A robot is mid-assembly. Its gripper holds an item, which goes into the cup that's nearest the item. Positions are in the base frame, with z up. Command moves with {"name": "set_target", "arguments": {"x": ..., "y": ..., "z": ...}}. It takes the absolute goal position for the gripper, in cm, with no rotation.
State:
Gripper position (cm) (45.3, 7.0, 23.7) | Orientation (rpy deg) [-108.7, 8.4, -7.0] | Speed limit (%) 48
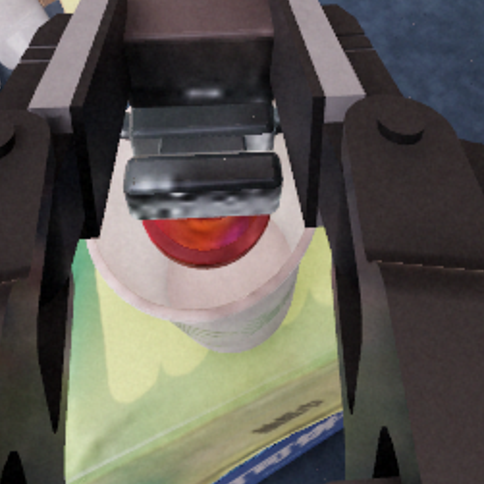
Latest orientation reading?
[-108.7, 8.4, -7.0]

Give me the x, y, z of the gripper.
(45.3, 7.0, 23.7)

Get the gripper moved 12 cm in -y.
{"name": "set_target", "arguments": {"x": 45.3, "y": -5.0, "z": 23.7}}
